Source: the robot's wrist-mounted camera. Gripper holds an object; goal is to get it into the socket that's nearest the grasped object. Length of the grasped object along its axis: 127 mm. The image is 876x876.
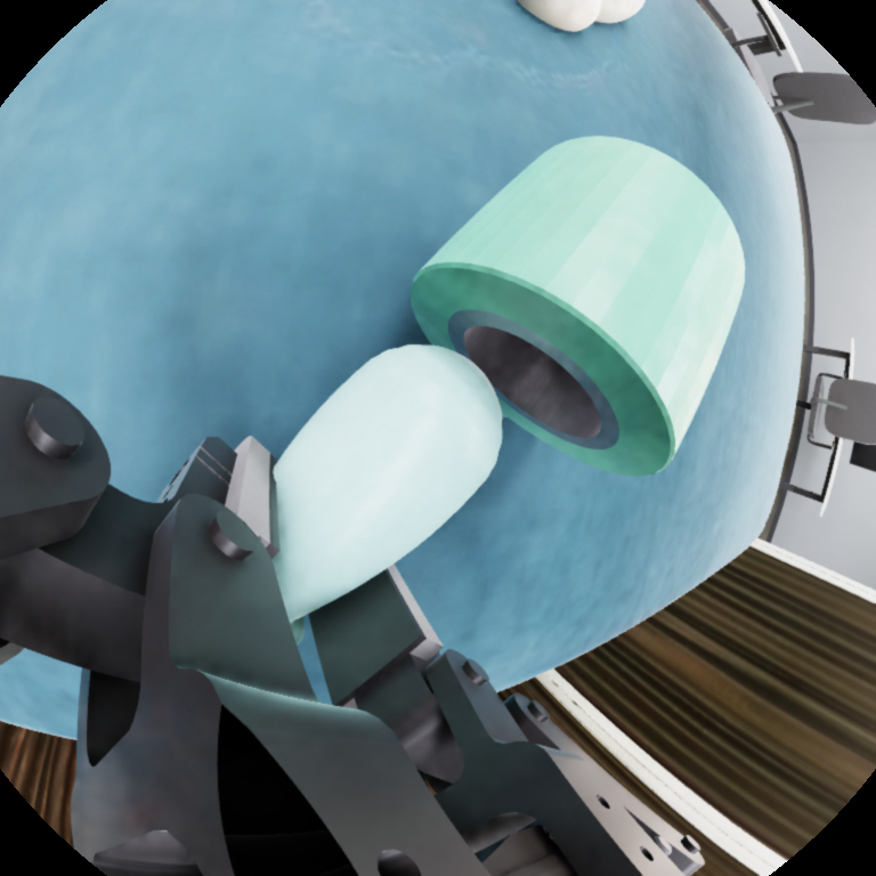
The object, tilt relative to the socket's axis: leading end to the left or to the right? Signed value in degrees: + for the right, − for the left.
8
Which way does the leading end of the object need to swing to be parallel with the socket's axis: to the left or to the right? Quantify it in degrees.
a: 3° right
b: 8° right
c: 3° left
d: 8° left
d
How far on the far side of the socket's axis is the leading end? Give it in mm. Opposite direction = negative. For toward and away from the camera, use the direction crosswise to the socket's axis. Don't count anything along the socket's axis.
-0.9
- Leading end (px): (478, 371)
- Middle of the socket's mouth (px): (530, 386)
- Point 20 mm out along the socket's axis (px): (471, 466)
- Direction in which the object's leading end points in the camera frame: [0.71, -0.70, 0.09]
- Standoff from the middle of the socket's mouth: 4.4 mm
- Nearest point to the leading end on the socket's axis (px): (518, 403)
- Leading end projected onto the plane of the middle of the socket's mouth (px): (491, 354)
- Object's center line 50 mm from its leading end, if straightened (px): (321, 574)
